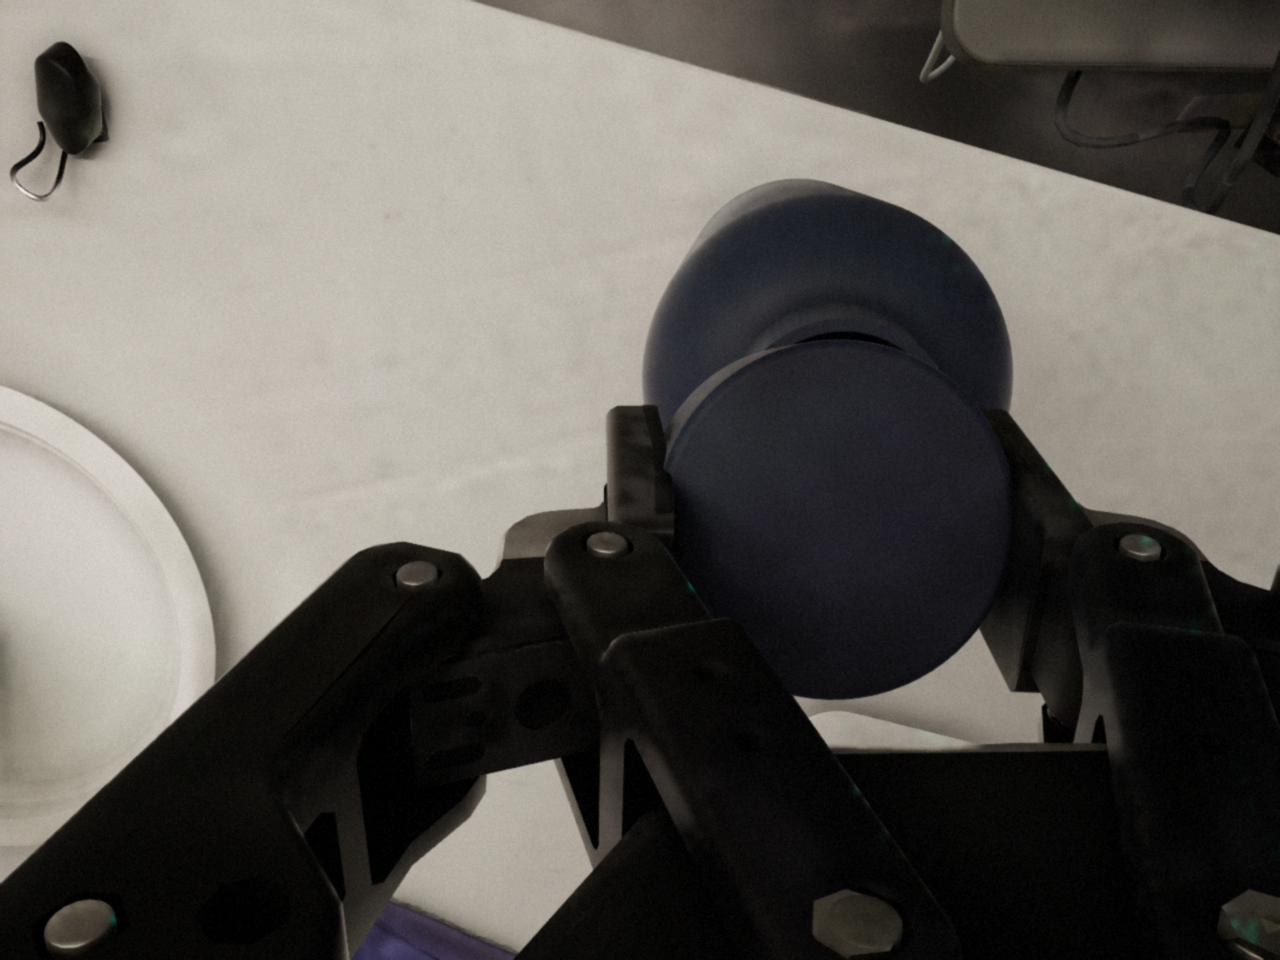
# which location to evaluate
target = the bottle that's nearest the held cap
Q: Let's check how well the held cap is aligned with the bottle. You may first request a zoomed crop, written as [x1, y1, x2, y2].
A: [500, 180, 1080, 760]
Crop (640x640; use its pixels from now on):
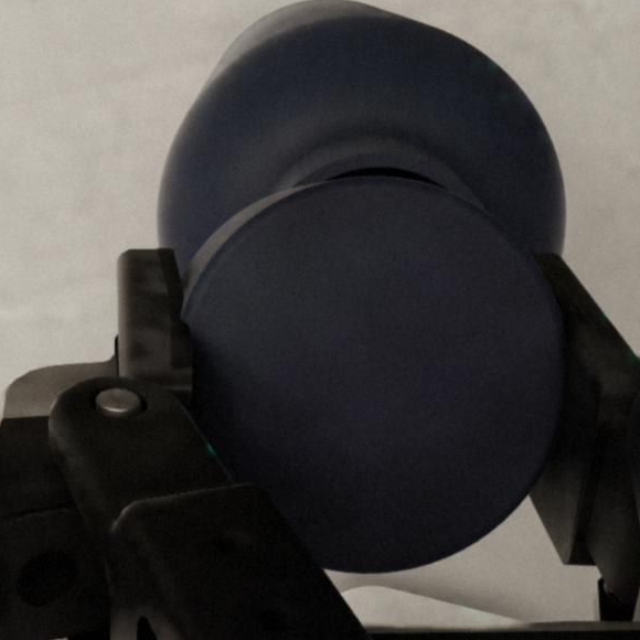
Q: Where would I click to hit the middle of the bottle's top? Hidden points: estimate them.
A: x=376, y=277
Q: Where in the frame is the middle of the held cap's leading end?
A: x=332, y=352
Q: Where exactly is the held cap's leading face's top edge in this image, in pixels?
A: x=333, y=182
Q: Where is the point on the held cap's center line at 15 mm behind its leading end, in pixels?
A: x=352, y=365
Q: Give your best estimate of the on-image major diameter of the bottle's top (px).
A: 255
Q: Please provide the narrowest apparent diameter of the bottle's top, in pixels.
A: 241
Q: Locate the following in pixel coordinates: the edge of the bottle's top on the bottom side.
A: x=372, y=398
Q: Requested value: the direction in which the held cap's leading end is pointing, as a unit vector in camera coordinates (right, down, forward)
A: [-0.03, -0.08, 1.00]
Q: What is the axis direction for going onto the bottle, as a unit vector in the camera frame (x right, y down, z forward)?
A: [0.08, -0.25, 0.97]
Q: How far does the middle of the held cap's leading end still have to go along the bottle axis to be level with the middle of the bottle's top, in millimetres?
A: Unclear from nearly end-on: roughly 18 to 40 mm. A side view would settle it.
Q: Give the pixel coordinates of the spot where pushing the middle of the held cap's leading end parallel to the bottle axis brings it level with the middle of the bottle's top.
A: x=323, y=296
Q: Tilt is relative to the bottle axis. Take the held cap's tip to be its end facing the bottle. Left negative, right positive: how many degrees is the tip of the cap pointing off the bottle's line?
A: -6.1°
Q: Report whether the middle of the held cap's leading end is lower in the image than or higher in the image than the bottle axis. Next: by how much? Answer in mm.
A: 3 mm lower
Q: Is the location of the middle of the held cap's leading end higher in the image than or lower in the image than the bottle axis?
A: lower
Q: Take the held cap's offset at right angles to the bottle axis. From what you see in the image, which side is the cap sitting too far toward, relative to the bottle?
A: The left
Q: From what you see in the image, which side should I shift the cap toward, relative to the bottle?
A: The right
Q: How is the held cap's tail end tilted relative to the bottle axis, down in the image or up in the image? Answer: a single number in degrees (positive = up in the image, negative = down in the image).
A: 9.6
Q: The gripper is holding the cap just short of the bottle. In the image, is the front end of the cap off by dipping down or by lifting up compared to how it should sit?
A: down
